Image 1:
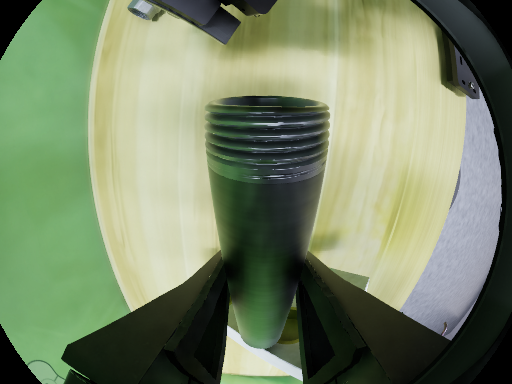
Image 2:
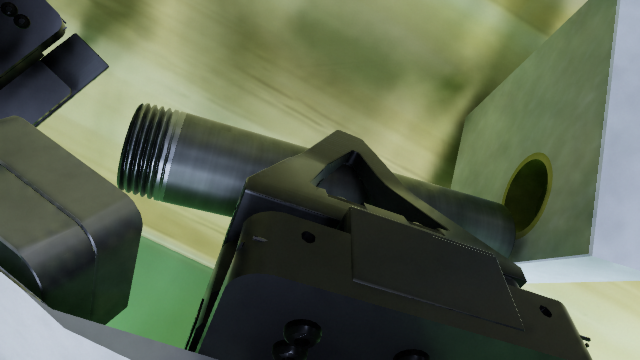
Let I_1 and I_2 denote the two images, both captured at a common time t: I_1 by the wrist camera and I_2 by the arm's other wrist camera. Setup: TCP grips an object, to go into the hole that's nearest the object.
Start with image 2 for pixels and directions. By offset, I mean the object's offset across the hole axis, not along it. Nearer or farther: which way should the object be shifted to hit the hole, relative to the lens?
Nearer
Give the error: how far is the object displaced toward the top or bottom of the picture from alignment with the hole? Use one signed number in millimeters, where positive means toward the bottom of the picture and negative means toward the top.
+21.8 mm
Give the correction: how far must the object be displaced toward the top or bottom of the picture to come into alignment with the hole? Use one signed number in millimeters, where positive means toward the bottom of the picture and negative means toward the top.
-21.8 mm
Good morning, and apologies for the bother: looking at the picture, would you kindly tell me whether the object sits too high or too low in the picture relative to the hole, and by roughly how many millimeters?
Too low, by 21.8 mm
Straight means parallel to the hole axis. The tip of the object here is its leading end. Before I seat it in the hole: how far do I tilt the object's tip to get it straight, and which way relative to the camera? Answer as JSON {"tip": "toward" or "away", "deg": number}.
{"tip": "toward", "deg": 17}
